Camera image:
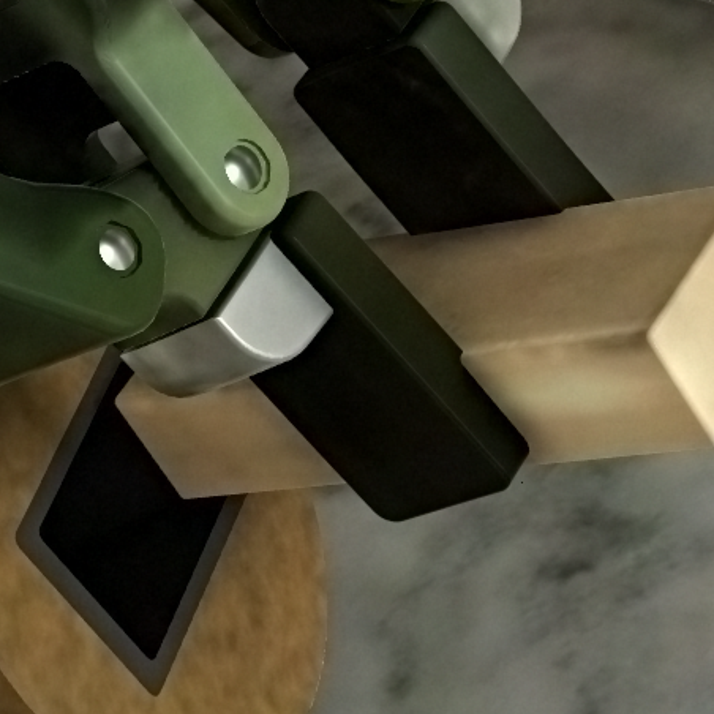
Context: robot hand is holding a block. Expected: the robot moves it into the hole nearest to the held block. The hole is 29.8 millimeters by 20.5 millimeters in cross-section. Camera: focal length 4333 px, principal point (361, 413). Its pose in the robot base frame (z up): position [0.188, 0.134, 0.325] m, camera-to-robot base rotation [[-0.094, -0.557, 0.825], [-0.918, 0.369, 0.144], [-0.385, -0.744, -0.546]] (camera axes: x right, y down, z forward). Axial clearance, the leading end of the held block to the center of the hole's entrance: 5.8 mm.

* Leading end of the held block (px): (200, 379)
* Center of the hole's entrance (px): (137, 508)
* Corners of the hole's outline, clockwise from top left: (122, 357), (232, 485), (152, 664), (36, 533)
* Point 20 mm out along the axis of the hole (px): (274, 452)
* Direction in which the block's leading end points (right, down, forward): [-0.72, 0.08, 0.69]
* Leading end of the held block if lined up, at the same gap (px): (176, 492)
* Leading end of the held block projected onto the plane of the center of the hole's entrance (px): (162, 395)
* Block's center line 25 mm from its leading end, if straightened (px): (371, 306)
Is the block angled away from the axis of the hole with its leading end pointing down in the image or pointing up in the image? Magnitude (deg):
11 degrees up
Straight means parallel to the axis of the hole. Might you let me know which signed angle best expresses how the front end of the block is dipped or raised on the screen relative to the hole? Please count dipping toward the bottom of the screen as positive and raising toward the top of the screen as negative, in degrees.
-11°
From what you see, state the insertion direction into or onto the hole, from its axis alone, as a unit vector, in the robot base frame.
[0.36, 0.90, -0.25]
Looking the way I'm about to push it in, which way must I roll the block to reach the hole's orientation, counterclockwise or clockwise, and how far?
Counterclockwise, 2°.
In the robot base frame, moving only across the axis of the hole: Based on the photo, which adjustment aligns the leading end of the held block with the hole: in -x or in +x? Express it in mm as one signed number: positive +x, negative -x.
-15
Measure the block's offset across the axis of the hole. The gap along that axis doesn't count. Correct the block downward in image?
Yes
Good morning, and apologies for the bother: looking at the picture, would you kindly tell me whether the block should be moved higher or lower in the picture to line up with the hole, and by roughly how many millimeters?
Lower, by 11 mm
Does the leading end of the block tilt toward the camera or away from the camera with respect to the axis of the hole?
Away
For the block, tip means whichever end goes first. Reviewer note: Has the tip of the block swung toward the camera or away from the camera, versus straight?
The tip has swung 10° away from the camera.
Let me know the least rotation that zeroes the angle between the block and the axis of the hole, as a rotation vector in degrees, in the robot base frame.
[-3, 5, 14]
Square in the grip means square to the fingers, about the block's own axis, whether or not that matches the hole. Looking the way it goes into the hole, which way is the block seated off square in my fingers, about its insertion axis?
Clockwise
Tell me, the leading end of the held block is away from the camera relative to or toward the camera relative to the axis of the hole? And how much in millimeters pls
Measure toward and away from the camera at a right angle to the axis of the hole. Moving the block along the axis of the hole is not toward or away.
12 mm away
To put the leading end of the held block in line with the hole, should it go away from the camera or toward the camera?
Toward
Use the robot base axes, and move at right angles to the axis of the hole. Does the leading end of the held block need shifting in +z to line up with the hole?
No
